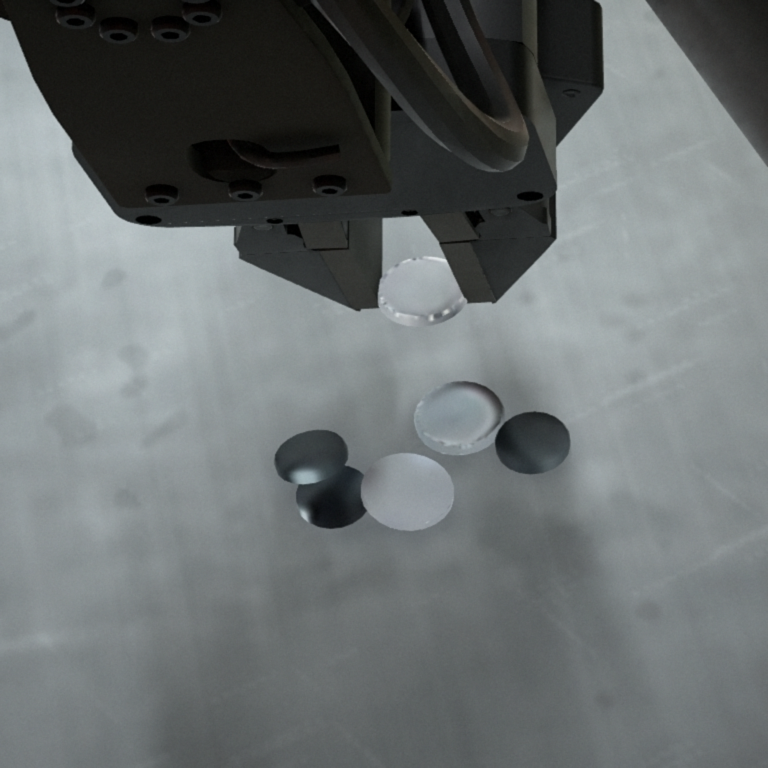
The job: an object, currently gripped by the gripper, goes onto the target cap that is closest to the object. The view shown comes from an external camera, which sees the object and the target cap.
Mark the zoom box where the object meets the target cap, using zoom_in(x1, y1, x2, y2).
zoom_in(260, 150, 590, 480)
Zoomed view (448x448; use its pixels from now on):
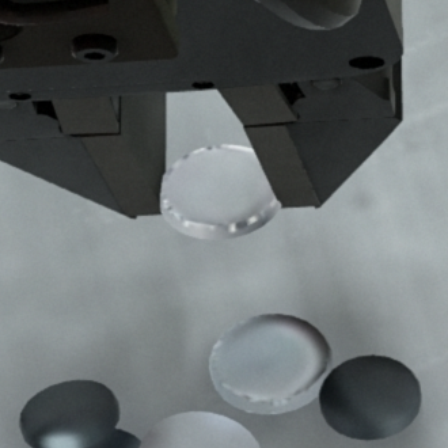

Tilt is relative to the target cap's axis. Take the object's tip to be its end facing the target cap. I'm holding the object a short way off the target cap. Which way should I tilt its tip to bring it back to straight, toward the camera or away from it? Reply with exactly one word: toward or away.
away

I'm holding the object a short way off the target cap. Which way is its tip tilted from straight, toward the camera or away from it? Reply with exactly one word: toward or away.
toward

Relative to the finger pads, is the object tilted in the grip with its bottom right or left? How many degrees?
Left, 2.5°

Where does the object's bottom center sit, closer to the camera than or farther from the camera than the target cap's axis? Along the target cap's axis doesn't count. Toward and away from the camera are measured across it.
Farther

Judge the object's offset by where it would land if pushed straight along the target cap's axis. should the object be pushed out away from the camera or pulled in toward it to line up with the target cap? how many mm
pulled in toward the camera, 9.5 mm
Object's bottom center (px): [221, 197]
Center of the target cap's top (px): [270, 356]
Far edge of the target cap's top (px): [264, 310]
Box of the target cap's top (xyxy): [209, 310, 332, 402]
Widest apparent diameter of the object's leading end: 126 px
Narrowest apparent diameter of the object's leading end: 84 px
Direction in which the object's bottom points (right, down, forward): [0.11, 0.72, 0.69]
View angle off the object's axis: 48.2°
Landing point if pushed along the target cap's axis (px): [236, 315]
